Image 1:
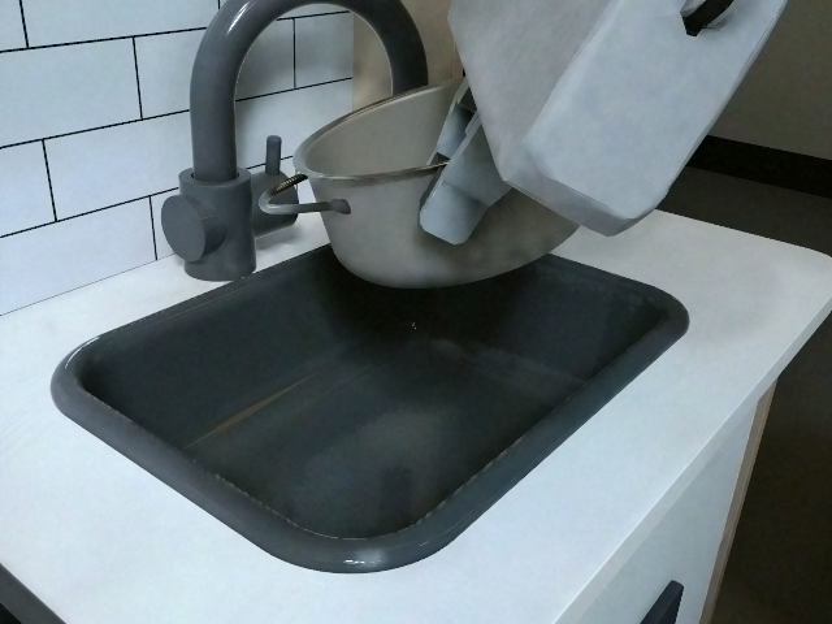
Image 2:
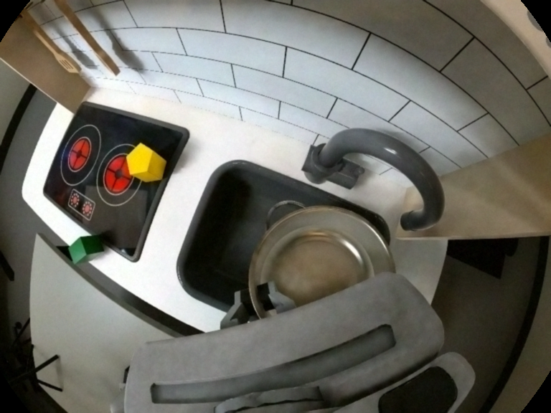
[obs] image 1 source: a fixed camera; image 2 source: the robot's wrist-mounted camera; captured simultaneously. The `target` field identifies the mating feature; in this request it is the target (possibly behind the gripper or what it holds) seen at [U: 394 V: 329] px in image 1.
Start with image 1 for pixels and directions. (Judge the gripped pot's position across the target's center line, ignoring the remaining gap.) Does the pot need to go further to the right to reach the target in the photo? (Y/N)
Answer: N

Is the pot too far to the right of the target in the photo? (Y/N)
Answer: Y

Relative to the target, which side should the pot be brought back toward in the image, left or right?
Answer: Left

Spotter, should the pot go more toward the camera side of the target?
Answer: Yes

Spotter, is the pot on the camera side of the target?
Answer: No

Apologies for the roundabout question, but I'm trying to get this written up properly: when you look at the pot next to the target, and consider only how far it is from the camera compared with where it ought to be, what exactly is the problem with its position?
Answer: It's too far from the camera

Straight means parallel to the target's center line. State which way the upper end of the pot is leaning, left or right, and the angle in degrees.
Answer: Left, 17 degrees

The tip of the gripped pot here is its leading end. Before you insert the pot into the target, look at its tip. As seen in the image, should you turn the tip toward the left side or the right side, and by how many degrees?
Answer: The left side, 17 degrees

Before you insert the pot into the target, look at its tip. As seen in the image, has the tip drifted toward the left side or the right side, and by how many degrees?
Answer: The right side, 17 degrees
